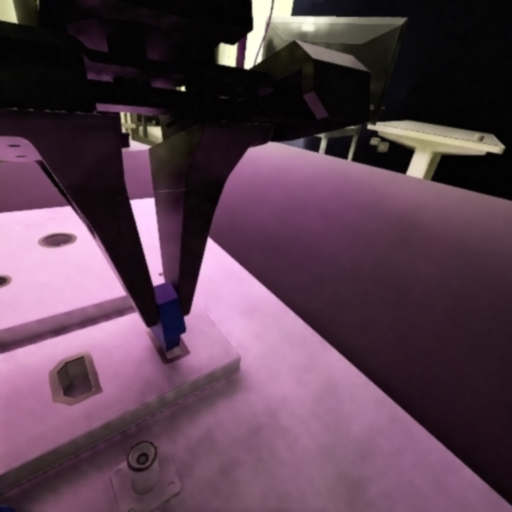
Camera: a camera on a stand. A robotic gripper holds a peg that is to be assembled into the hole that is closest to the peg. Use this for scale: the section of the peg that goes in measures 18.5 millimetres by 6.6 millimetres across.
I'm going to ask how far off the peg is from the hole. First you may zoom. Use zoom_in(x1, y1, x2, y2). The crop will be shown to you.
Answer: zoom_in(110, 240, 240, 370)
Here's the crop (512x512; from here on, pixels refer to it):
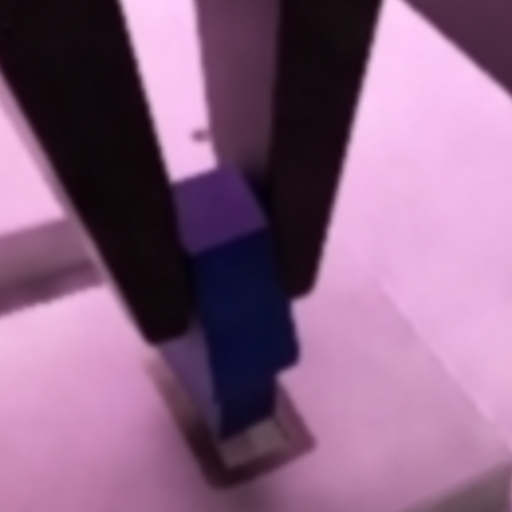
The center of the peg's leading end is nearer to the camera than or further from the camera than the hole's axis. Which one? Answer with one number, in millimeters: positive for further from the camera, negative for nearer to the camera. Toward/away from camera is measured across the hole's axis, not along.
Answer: -1
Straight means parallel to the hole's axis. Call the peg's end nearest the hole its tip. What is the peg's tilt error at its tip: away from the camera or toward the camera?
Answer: The tip is off by 7.1° away from the camera.
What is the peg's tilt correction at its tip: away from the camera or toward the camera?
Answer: The tip needs 7.1° toward the camera.
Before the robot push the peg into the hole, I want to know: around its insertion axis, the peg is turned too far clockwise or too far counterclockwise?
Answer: Too far counterclockwise
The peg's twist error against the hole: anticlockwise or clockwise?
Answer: The twist error is anticlockwise.
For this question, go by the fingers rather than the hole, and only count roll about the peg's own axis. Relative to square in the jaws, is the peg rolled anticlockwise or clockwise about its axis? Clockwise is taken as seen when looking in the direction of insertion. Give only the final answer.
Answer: anticlockwise
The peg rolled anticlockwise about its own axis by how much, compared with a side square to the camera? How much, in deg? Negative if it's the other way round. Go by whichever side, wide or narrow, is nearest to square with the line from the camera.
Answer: 27.8
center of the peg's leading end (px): (206, 370)
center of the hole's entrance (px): (226, 398)
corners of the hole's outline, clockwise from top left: (164, 355), (225, 334), (292, 443), (227, 470)
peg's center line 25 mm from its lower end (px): (210, 212)
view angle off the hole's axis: 43.5°
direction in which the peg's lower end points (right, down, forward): [-0.20, 0.79, 0.58]
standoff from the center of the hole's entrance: 6 mm
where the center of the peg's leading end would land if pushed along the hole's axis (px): (208, 407)
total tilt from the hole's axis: 7.5°
